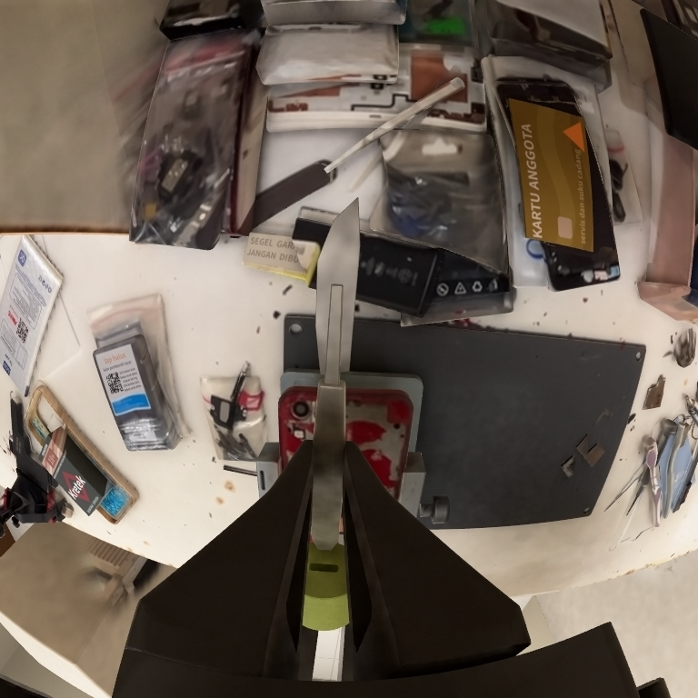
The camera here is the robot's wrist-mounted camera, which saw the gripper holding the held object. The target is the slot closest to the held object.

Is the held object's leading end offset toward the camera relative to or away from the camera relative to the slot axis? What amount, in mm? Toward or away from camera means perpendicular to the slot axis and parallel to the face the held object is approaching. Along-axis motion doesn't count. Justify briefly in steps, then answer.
Leading end at (324, 547), slot at (323, 567)
Gap along the axis ≈ 4.1 mm
Pushed straight in, it lands at (324, 552)
Its miss has a component of 14.8 px away from the camera
Scale that way ≈ 1.55 px/mm
Offset = 14.8 / 1.55 = 9.5 mm
=> Away, 9.5 mm
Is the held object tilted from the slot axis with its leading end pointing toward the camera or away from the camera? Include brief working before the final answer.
Leading end at (324, 547)
50 mm back along its center line: (326, 491)
If it were straight, that would be at (326, 461)
The difference has a component of 24.1 px toward the camera
At about 1.54 px/mm, that's 24.1 / 1.54 = 15.6 mm
Its rear end leans asin(15.6 / 50) = 18° that way, so its leading end points away from the camera
=> Away
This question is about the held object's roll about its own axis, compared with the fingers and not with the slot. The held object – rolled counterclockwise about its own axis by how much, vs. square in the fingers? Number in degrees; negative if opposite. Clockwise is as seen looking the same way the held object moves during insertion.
-4
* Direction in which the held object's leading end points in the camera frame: [-0.07, 0.84, 0.54]
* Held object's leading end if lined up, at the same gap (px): (323, 562)
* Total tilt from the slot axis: 18°
